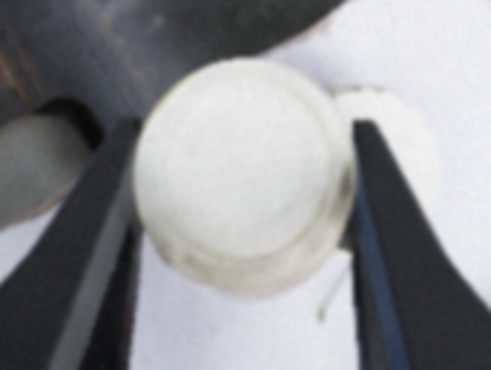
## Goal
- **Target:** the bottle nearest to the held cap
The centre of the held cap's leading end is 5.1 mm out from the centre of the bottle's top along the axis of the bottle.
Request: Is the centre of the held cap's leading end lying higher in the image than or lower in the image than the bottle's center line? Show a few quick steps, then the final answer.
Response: Leading end at (246, 187), bottle at (364, 170)
Gap along the axis ≈ 5.1 mm
Pushed straight on, it lands at (247, 184)
Its miss has a component of 14.1 px down in the image
Scale that way ≈ 6.64 px/mm
Offset = 14.1 / 6.64 = 2.1 mm
So: Lower
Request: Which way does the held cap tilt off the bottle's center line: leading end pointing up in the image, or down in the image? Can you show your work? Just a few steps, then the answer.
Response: Leading end at (246, 187)
10 mm back along its center line: (244, 173)
If it were straight, that would be at (245, 192)
The difference has a component of 19.6 px up in the image
At about 7.37 px/mm, that's 19.6 / 7.37 = 2.7 mm
Its tail end leans asin(2.7 / 10) = 16° that way, so its leading end points down in the image
So: Down
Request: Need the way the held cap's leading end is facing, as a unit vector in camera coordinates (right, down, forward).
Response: [0.03, 0.43, 0.90]
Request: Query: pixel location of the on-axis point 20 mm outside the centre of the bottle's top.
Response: (379, 179)
